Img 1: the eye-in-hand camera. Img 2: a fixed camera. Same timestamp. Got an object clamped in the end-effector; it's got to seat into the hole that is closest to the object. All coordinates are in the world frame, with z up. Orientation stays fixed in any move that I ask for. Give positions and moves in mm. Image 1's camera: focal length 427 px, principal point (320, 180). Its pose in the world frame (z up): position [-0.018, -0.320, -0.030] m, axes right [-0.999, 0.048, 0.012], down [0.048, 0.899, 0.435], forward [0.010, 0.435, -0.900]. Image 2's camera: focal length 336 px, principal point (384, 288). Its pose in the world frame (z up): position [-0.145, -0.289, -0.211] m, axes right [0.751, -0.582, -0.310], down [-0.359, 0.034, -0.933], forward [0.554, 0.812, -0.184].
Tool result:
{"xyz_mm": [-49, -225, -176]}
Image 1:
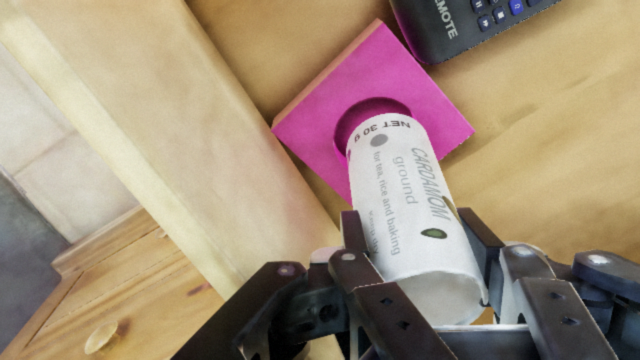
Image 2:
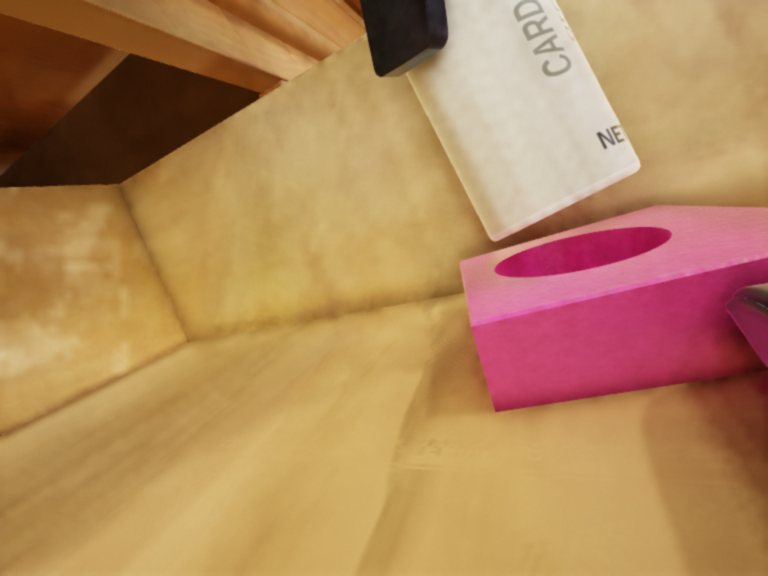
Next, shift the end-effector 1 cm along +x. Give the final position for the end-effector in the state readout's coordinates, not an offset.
[-39, -225, -176]
